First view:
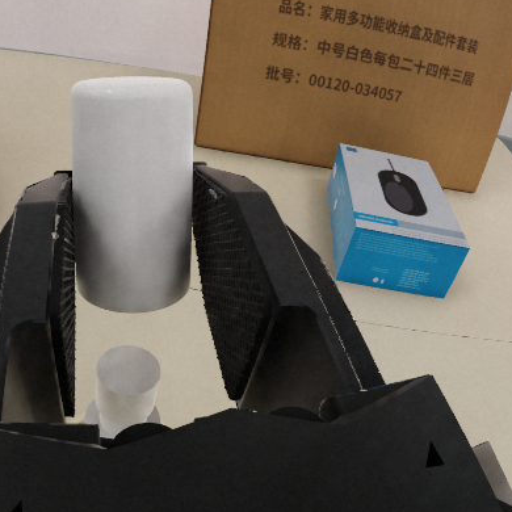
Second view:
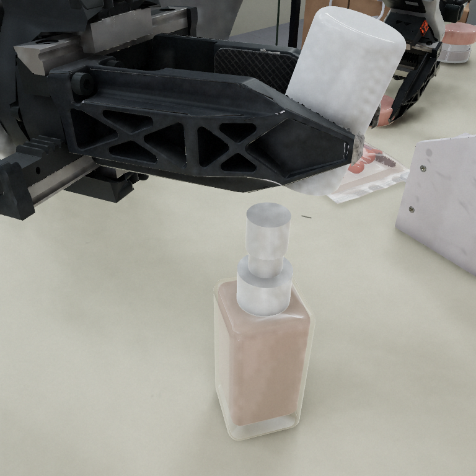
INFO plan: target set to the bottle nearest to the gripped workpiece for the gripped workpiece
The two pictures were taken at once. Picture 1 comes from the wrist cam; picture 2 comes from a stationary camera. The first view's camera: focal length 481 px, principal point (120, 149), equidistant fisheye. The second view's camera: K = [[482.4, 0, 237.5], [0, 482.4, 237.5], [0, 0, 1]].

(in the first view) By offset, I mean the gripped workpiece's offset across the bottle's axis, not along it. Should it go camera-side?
Yes.
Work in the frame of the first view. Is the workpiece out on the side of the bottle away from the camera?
Yes
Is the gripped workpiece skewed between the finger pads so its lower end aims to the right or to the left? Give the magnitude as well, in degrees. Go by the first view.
Right, 1 deg
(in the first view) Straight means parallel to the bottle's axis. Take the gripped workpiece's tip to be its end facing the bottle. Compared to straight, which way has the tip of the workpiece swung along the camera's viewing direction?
Toward the camera
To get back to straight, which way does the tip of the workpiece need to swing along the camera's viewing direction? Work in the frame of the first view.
Away from the camera
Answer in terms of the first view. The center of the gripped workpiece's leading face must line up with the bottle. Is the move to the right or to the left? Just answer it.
Right
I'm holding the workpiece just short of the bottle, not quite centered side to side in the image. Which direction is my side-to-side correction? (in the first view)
Rightward.
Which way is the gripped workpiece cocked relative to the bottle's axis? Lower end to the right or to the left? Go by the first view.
Right
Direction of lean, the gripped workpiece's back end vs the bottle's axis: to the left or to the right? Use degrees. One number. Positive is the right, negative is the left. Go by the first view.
-5
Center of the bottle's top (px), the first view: (128, 367)
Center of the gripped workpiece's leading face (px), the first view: (133, 284)
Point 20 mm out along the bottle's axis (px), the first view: (135, 306)
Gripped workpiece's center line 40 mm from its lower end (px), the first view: (131, 93)
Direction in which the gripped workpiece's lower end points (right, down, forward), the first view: [0.02, 0.98, 0.22]
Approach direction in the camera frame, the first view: [-0.06, 0.89, 0.46]
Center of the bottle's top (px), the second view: (268, 212)
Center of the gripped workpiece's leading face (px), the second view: (300, 170)
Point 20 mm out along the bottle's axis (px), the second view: (272, 156)
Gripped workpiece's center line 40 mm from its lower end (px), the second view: (359, 33)
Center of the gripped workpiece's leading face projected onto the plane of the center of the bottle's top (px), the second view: (295, 220)
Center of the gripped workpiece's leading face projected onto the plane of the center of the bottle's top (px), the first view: (128, 337)
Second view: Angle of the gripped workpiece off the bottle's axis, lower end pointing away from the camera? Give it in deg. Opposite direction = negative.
+1
